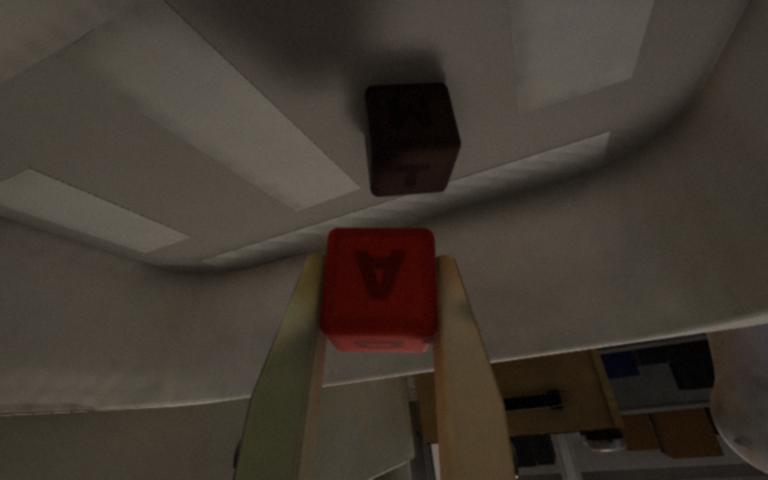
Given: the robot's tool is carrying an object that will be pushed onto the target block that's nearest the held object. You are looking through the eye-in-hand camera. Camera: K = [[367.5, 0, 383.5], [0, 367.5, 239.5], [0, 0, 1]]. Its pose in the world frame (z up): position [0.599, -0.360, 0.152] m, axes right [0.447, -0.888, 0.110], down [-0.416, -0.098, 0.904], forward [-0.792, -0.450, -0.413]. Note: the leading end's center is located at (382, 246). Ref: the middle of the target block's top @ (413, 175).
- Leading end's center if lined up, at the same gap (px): (425, 246)
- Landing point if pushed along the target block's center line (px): (373, 173)
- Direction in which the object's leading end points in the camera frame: [0.02, -0.90, 0.44]

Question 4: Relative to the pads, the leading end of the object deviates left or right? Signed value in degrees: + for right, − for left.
0
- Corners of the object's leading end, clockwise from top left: (329, 224), (432, 225), (424, 264), (342, 263)
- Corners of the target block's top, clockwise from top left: (374, 152), (461, 147), (444, 193), (373, 199)

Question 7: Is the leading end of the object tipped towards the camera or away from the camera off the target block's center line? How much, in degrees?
Away, 2 deg

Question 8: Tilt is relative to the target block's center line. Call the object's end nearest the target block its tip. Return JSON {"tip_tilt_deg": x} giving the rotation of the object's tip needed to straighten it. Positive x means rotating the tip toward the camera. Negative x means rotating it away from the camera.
{"tip_tilt_deg": 2}

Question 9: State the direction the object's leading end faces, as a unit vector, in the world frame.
[0.04, -0.13, -0.99]

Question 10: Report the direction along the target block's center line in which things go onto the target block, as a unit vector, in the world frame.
[0.00, 0.00, -1.00]

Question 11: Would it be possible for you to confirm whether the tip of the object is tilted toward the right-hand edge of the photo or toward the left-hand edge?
It is tilted toward the right-hand edge.

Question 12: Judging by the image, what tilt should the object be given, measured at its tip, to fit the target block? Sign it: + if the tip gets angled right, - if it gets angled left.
-7°

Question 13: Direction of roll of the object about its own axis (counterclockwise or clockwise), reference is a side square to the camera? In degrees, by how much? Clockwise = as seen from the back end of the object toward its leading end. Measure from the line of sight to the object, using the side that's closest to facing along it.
Counterclockwise, 2 deg
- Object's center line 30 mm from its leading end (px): (380, 331)

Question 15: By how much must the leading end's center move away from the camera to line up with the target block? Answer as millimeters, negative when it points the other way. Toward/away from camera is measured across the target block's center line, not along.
6

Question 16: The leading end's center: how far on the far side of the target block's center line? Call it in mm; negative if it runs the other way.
-6

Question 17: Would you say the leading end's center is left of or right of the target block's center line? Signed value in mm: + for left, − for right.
16

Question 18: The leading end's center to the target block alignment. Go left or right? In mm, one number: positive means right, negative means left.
16

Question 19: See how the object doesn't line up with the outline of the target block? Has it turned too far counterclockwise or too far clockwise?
counterclockwise
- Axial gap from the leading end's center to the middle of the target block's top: 32 mm

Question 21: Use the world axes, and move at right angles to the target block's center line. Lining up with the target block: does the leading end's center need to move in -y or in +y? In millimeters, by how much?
-y, 16 mm
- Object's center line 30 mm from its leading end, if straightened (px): (392, 331)
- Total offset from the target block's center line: 17 mm
